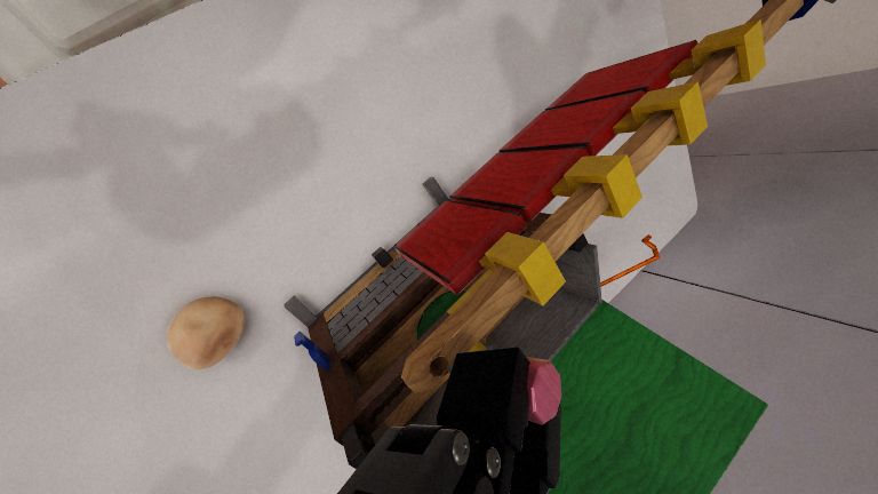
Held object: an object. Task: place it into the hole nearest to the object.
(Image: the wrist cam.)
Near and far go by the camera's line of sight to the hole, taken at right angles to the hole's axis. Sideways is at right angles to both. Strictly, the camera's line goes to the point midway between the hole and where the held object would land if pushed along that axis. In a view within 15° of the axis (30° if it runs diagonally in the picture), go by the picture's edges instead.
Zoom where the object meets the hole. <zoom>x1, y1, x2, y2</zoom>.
<zoom>400, 310, 520, 430</zoom>
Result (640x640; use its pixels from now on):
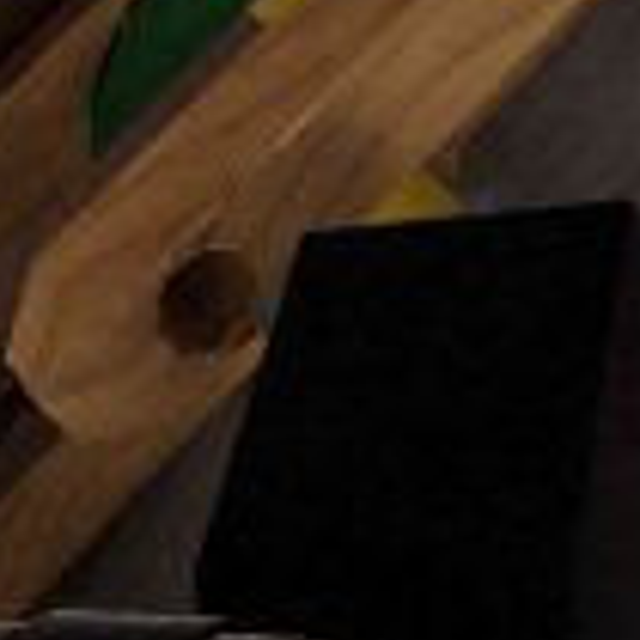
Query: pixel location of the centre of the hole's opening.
(209, 299)
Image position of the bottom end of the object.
(264, 314)
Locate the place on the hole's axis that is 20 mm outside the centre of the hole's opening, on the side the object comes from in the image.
(394, 510)
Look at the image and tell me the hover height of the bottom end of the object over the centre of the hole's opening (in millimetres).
4 mm
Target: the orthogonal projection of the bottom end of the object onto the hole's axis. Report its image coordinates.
(242, 337)
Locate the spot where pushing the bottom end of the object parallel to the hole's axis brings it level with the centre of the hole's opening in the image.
(230, 277)
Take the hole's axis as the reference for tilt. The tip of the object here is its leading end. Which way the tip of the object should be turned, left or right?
It should be turned to the right.
